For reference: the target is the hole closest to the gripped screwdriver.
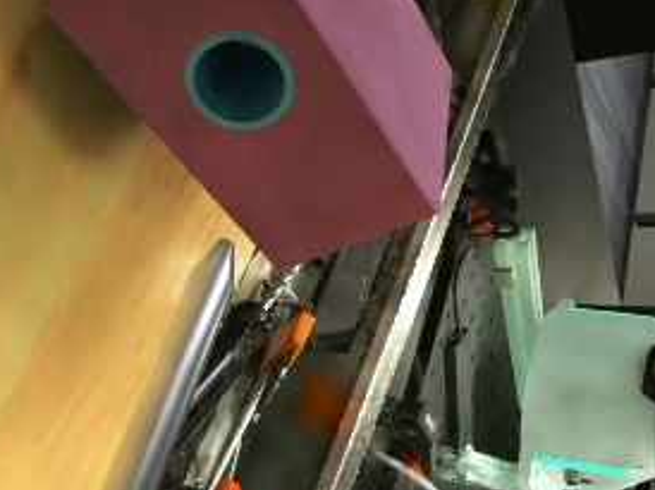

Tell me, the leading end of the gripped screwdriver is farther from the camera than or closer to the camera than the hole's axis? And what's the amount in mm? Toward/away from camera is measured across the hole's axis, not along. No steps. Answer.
farther, 0.9 mm

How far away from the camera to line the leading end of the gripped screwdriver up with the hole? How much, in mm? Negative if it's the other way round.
-0.9

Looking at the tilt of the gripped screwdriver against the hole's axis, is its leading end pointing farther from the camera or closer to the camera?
closer

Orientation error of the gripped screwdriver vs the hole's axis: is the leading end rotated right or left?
right

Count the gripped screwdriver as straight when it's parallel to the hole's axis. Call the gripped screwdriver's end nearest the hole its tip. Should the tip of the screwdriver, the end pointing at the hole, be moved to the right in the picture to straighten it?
No

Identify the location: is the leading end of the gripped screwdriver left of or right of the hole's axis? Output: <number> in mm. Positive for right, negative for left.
3.1

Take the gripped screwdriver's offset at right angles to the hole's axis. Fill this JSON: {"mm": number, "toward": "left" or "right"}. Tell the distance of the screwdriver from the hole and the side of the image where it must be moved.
{"mm": 3.1, "toward": "left"}

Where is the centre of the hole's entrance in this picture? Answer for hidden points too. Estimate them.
(238,83)

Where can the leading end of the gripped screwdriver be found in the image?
(226,243)

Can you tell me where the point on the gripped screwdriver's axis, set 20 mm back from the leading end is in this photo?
(147,437)

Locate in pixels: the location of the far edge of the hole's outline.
(229,121)

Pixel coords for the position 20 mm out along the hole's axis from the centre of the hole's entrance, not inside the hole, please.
(197,222)

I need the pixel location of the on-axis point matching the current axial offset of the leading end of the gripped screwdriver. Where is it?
(195,227)

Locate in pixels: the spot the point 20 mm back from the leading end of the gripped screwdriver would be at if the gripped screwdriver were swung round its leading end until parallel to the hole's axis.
(176,430)

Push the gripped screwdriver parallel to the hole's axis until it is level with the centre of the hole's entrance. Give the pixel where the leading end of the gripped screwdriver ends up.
(265,99)
